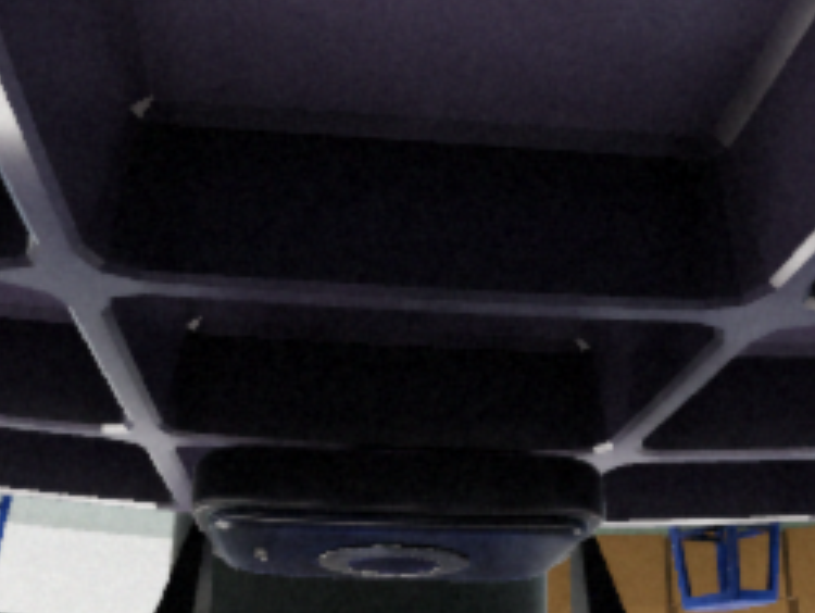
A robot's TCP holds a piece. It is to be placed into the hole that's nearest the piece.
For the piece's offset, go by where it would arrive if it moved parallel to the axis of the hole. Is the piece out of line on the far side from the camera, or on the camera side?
On the far side from the camera, 12.3 mm.

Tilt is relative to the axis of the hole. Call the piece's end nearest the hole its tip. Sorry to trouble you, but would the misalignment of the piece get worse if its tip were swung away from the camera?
Yes

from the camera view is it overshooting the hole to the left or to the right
to the left
